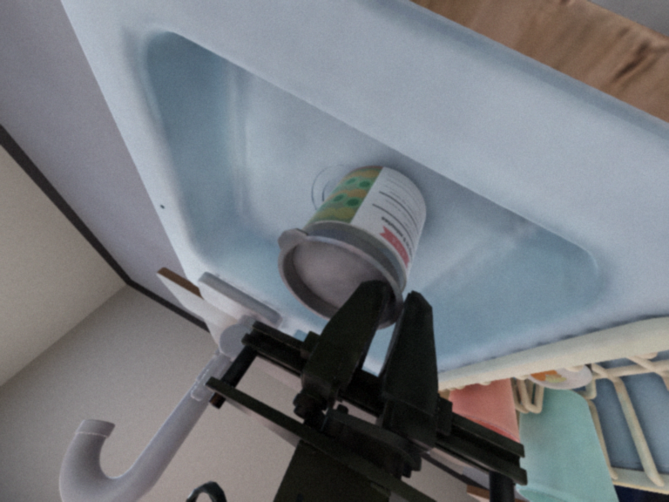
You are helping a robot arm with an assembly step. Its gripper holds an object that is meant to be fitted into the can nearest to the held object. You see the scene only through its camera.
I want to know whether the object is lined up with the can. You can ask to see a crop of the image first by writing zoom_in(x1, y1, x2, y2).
zoom_in(240, 160, 440, 360)
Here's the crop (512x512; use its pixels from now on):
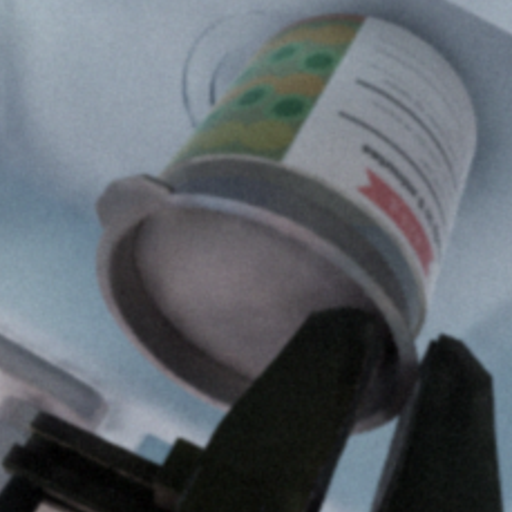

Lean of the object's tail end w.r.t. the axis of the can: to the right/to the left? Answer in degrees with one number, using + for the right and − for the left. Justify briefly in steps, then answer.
Leading end at (264, 294)
10 mm back along its center line: (245, 330)
If it were straight, that would be at (244, 332)
The difference has a component of 0.0 px to the right
At about 5.15 px/mm, that's 0.0 / 5.15 = 0.0 mm
Its tail end leans asin(0.0 / 10) = 0° that way
=> 0

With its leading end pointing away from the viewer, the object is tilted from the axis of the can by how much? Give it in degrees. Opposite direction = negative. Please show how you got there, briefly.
If it were straight, the object would be seen about 56° from end-on
It's seen about 52° from end-on
Its tail end leans 56 - 52 = 4° toward the viewer, so its leading end points away from the viewer
=> +4
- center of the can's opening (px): (273, 275)
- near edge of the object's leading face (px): (314, 198)
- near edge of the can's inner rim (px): (322, 182)
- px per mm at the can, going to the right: 4.8
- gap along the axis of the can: 4.8 mm
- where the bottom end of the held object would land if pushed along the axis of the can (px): (272, 278)
